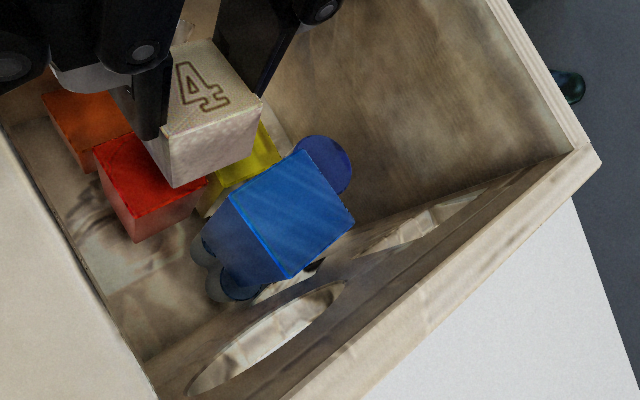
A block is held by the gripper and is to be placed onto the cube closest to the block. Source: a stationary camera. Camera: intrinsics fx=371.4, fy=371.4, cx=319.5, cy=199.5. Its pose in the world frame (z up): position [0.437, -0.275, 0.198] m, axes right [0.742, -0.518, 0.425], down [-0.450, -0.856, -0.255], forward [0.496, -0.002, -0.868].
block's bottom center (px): (192, 139)
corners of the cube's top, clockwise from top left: (89, 146), (170, 116), (210, 183), (134, 220)
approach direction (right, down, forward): [-0.43, 0.26, 0.87]
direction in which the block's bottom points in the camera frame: [-0.29, 0.45, 0.84]
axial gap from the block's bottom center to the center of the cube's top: 12 mm
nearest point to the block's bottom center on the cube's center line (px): (154, 153)
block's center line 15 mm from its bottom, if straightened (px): (198, 120)
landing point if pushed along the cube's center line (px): (188, 152)
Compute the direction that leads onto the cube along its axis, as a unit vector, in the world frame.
[0.00, 0.00, -1.00]
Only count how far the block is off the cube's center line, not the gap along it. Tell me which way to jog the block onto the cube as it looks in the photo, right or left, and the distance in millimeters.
Left, 10 millimeters
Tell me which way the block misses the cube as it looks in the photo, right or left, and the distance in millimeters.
Right, 10 millimeters
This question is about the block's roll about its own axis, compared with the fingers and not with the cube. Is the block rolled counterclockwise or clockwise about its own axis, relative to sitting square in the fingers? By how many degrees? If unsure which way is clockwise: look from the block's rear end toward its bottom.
1° clockwise
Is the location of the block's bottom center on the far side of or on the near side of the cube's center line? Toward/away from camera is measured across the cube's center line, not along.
far side
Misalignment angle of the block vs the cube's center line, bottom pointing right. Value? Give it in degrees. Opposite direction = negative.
9
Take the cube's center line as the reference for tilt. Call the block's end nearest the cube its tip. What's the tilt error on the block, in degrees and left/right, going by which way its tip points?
9° right
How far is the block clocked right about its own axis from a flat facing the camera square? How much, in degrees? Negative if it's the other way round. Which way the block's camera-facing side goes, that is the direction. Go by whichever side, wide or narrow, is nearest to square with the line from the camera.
29
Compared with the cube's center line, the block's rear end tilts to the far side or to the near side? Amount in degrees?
11° to the far side
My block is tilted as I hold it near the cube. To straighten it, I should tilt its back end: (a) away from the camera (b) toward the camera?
b
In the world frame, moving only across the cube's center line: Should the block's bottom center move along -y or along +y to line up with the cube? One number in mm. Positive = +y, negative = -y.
1
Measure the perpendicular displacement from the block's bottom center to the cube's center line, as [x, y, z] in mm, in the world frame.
[-13.0, 0.5, 0.0]
